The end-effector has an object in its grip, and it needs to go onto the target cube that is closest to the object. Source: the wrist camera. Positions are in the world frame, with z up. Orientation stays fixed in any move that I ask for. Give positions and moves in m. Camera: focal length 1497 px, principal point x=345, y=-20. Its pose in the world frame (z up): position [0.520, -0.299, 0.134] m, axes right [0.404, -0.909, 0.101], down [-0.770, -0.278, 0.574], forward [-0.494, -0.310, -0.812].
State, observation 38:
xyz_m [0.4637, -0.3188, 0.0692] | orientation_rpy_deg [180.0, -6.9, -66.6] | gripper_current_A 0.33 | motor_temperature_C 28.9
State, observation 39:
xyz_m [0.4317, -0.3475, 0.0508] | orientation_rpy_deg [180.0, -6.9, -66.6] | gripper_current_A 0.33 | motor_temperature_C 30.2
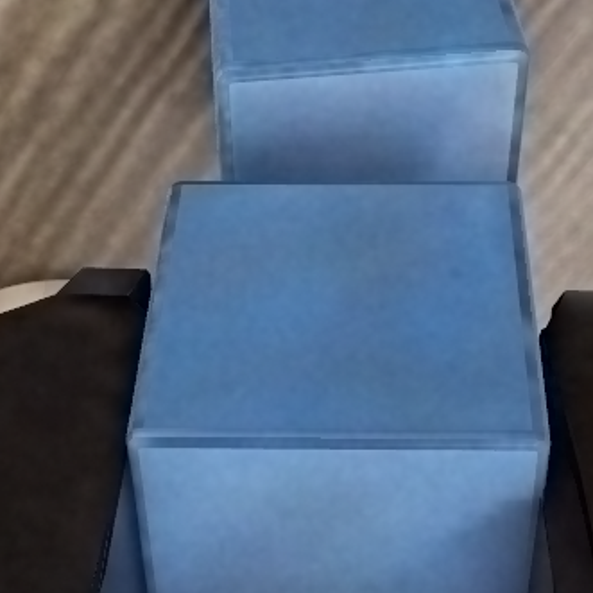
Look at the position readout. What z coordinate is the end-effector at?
0.0508 m
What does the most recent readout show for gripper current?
0.33 A
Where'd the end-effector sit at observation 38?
[0.4637, -0.3188, 0.0692]
